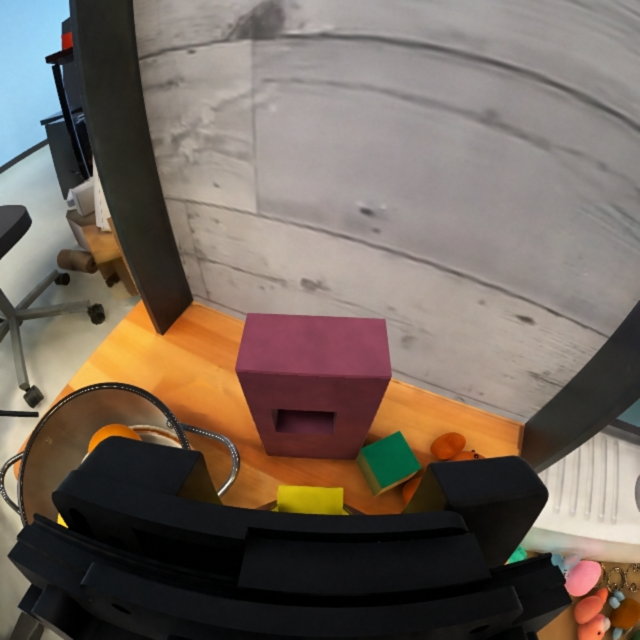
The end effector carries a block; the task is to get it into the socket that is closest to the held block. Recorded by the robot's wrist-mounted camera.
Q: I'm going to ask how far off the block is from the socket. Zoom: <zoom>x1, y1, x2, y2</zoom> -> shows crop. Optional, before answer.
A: <zoom>200, 340, 390, 530</zoom>
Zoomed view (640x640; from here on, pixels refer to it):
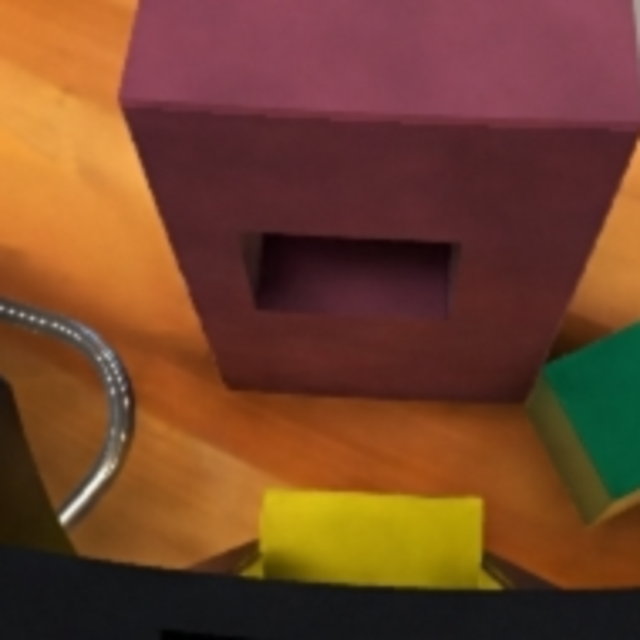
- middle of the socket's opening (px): (350, 280)
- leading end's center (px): (375, 501)
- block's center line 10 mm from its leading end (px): (372, 568)
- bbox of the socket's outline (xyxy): [235, 230, 462, 320]
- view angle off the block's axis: 85.4 degrees
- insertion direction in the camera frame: [0.03, -0.76, 0.65]
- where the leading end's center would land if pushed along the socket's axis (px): (385, 287)

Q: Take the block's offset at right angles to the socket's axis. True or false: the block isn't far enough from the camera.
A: False

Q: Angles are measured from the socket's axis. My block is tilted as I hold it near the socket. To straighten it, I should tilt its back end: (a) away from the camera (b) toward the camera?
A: b

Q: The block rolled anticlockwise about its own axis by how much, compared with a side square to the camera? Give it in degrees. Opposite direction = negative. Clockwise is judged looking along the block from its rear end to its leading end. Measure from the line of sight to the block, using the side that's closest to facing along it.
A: 1.7

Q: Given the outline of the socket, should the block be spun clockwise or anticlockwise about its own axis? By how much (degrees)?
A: clockwise, 1.4 degrees

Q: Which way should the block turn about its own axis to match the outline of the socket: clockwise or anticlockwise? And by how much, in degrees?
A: clockwise, 1.4 degrees

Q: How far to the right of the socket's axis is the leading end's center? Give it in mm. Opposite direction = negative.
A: 5.5

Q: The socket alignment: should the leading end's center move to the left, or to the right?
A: left
